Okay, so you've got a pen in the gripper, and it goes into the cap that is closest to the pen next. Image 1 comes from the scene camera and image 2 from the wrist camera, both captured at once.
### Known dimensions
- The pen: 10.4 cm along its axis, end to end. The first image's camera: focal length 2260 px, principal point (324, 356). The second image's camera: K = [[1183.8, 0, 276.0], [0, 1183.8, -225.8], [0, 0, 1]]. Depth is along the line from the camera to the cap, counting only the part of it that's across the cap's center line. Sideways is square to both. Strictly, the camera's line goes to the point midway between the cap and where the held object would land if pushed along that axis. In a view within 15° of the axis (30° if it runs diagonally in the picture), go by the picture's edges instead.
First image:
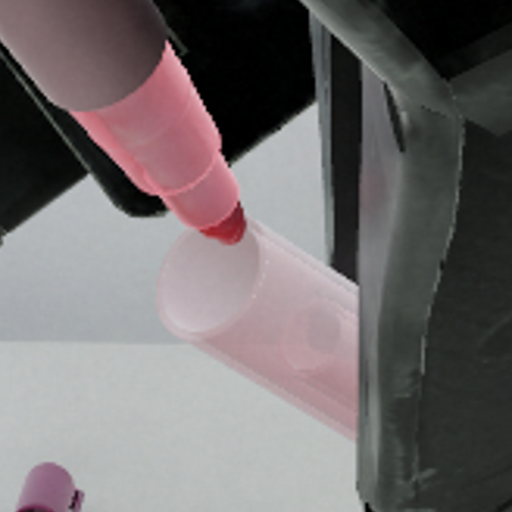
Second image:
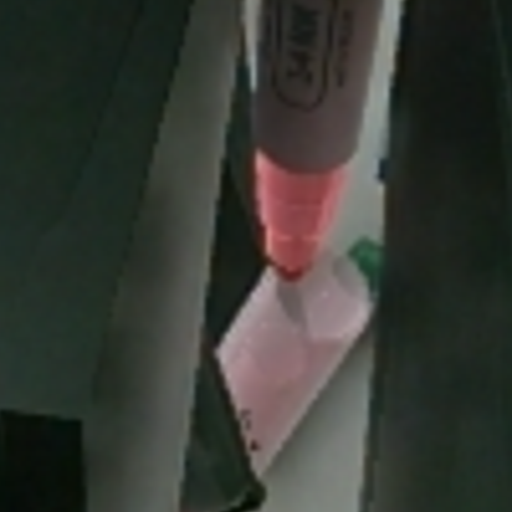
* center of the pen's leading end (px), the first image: (236, 237)
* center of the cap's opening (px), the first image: (209, 274)
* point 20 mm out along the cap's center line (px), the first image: (62, 183)
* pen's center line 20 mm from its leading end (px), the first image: (138, 101)
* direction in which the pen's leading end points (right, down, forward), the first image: [0.37, 0.51, 0.78]
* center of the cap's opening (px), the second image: (320, 290)
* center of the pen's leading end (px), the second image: (288, 278)
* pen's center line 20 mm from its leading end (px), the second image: (300, 170)
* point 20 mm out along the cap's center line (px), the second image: (383, 196)
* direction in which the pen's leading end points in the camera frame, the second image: [-0.06, 0.81, 0.58]
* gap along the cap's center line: 0.8 mm
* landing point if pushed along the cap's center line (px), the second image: (285, 281)
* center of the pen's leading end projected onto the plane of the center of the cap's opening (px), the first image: (241, 240)
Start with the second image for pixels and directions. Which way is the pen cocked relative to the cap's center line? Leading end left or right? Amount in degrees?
14 degrees right
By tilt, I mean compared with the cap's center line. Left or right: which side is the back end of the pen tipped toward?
Left
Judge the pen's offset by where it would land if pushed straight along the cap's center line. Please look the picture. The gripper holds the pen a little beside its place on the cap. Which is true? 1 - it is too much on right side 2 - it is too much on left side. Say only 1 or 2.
2
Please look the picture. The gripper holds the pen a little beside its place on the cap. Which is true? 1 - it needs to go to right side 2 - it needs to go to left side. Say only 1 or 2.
1
